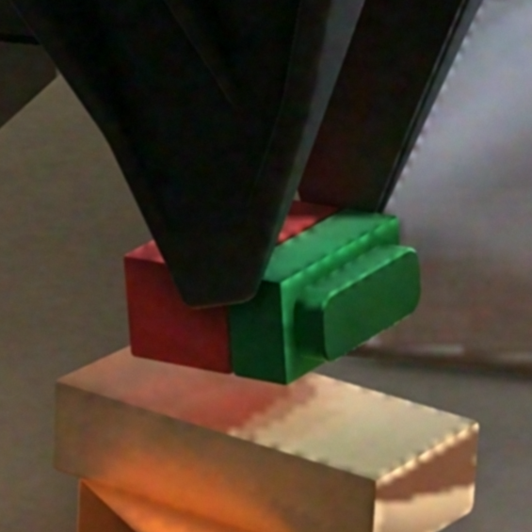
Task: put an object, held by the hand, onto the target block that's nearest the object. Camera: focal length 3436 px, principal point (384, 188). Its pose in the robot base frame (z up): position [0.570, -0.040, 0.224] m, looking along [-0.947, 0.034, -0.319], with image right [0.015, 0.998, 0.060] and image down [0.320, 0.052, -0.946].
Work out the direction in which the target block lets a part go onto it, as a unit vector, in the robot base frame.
[0.00, 0.00, -1.00]
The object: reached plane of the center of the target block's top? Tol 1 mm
no
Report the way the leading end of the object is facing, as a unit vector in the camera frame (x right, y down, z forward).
[0.05, 0.95, 0.32]
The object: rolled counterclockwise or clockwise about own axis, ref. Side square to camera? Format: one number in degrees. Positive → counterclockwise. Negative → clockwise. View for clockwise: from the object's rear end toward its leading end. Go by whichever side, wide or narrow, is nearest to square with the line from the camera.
-36
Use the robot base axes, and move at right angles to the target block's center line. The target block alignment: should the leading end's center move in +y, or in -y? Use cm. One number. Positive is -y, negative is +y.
0.0
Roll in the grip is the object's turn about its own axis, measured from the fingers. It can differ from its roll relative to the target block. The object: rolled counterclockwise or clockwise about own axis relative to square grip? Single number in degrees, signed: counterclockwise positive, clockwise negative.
0
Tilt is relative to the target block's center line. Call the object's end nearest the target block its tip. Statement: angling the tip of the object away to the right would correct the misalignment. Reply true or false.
false
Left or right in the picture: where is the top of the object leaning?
Left
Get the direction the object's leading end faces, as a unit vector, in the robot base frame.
[0.00, 0.11, -0.99]
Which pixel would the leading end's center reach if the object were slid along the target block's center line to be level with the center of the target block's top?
(265, 401)
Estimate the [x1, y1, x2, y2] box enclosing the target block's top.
[50, 325, 483, 480]
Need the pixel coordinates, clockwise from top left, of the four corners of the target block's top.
(50, 378), (165, 325), (483, 419), (377, 480)
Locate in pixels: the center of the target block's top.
(265, 398)
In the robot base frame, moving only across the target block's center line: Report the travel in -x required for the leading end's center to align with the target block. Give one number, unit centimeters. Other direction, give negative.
0.1
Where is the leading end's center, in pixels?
(268, 336)
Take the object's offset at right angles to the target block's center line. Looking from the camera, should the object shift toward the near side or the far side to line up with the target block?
Far side
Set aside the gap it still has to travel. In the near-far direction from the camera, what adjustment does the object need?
Move it farther from the camera.
